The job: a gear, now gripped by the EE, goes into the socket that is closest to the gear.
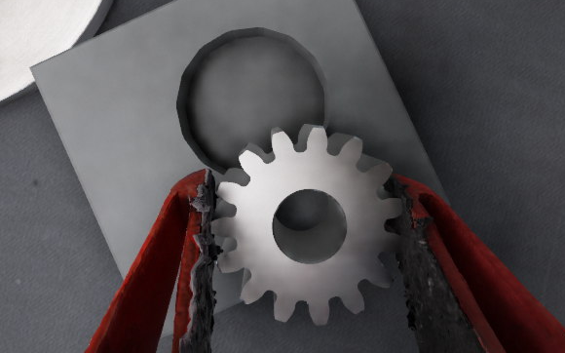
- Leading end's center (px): [300, 202]
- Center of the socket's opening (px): [253, 104]
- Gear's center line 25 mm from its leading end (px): [309, 226]
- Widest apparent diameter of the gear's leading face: 157 px
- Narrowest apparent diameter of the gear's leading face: 155 px
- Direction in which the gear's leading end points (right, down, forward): [0.00, 0.00, 1.00]
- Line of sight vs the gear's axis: 12°
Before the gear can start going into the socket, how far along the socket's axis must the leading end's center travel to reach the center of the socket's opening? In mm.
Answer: Can't tell exactly when looking along the axis: about 0 to 11 mm. A side view would settle it.
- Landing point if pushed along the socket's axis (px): [298, 199]
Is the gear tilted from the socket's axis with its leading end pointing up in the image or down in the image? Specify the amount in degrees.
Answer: Up, 1°
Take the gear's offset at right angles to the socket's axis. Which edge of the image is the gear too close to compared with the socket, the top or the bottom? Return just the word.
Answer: bottom
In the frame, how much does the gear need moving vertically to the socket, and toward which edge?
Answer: 27 mm, toward the top edge
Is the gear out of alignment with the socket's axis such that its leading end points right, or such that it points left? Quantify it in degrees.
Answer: Left, 1°
